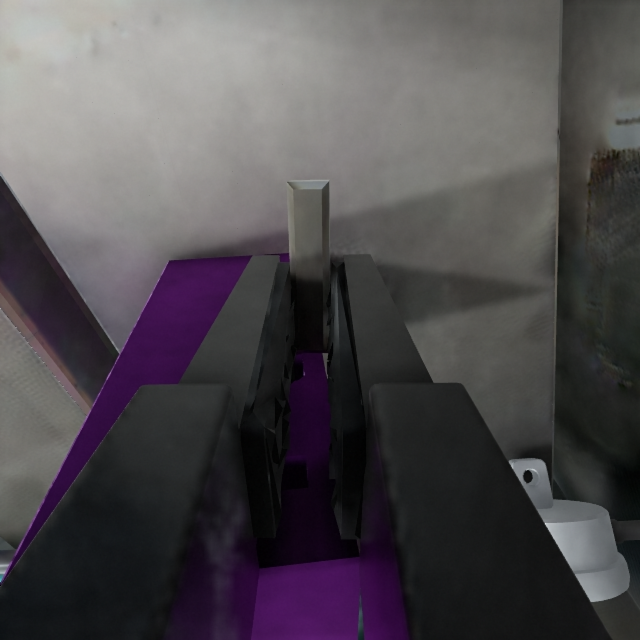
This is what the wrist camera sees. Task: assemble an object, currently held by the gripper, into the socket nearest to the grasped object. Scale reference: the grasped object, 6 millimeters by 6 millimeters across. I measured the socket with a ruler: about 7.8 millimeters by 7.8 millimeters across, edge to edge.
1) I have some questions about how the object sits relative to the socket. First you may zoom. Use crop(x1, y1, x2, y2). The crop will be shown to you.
crop(170, 120, 470, 420)
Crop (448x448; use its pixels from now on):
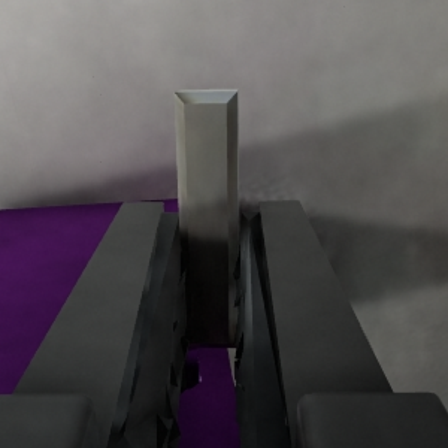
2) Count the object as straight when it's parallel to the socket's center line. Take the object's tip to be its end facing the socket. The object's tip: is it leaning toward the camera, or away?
toward
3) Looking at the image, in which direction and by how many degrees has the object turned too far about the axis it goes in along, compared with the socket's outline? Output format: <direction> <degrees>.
clockwise 8
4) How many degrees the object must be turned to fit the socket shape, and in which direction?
8° counterclockwise
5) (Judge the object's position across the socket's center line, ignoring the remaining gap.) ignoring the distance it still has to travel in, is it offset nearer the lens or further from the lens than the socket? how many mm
nearer the lens, 4 mm
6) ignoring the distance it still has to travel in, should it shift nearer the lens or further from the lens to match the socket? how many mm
further from the lens, 4 mm
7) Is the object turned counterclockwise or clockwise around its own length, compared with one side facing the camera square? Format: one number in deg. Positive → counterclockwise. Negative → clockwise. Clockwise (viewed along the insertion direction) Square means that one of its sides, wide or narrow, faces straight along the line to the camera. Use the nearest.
-4
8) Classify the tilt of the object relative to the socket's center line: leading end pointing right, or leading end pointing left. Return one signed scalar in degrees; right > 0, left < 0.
-1
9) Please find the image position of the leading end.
(212, 340)
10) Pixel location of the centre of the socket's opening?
(168, 370)
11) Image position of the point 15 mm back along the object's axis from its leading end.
(209, 209)
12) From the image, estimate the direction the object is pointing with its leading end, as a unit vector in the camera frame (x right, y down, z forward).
[0.01, 0.93, 0.35]
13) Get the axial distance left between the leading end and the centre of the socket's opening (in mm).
7
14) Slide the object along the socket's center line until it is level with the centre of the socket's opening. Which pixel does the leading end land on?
(214, 389)
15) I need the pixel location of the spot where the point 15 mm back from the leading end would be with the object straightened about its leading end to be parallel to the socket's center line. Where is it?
(207, 217)
